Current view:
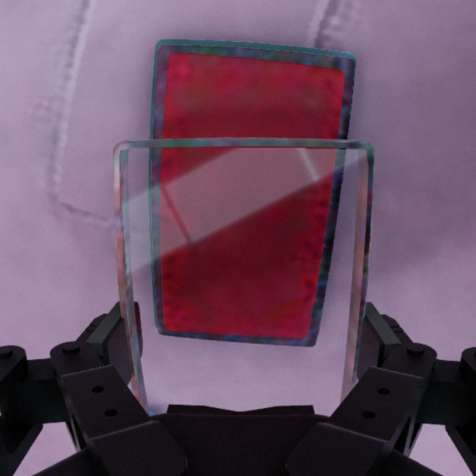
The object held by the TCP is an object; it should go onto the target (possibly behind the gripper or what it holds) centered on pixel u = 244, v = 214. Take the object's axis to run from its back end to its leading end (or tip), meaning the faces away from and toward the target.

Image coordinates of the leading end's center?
[242, 332]

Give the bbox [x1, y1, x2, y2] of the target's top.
[154, 43, 357, 348]

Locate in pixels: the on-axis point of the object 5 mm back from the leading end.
[242, 339]

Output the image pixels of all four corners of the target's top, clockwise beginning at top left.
[154, 43], [357, 58], [316, 348], [155, 340]

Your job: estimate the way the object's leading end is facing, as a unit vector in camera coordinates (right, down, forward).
[-0.03, -0.23, 0.97]

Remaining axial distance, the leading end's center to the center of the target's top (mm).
33.3 mm

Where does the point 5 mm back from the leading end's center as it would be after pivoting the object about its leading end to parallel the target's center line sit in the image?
[242, 341]

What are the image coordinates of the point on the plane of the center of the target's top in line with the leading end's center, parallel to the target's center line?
[242, 285]

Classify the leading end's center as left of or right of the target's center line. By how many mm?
left, 0.5 mm

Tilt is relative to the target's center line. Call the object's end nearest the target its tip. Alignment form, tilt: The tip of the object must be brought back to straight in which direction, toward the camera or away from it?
The tip must be brought back 8° toward the camera.

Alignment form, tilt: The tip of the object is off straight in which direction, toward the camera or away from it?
The tip is off straight by 8° away from the camera.

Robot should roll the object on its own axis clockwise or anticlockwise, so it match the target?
clockwise

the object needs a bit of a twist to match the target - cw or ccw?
cw

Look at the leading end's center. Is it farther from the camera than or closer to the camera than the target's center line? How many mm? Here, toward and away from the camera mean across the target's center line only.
farther, 30.8 mm

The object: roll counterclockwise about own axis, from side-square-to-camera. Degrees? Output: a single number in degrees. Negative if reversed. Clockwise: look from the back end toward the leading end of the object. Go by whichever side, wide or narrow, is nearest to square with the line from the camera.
+1
